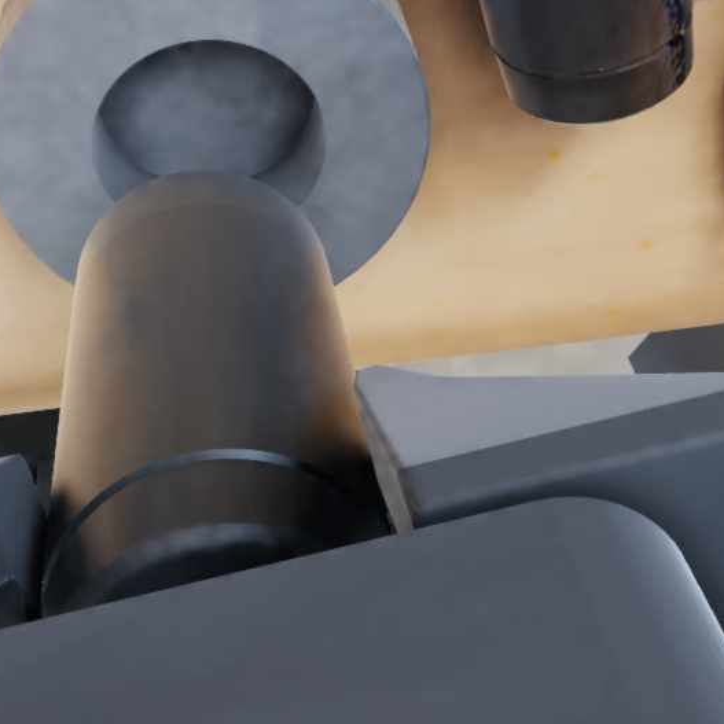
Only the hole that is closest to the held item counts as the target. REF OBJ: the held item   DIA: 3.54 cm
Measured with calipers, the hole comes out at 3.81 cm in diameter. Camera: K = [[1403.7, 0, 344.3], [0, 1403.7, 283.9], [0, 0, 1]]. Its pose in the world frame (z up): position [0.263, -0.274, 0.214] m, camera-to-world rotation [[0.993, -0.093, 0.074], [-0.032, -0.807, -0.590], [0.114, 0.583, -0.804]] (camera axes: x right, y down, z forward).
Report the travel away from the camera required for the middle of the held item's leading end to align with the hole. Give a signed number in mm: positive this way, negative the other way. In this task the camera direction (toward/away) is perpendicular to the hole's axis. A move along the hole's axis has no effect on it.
-0.4
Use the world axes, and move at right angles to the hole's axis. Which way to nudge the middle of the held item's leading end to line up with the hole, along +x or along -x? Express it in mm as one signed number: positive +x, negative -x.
2.3
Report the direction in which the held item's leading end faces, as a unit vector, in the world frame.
[-0.01, -0.23, -0.97]
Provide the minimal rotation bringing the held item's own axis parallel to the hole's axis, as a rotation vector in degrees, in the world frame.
[13, -1, 0]
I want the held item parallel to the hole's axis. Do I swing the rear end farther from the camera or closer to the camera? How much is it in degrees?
Farther, 13 deg
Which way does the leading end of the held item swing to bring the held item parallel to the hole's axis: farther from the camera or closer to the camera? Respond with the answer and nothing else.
Closer
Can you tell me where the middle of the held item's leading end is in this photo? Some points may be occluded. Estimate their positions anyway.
(204, 288)
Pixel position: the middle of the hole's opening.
(210, 146)
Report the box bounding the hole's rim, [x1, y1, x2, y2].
[91, 40, 326, 243]
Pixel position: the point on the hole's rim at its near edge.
(203, 39)
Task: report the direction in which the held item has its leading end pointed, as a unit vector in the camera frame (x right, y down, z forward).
[-0.12, -0.39, 0.92]
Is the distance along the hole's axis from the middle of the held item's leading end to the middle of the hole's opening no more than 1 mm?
No
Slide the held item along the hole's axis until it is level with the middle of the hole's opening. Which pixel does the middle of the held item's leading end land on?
(196, 149)
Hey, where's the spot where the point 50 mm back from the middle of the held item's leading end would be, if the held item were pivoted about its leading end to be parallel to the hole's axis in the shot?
(219, 549)
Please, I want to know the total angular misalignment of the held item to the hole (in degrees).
13 deg
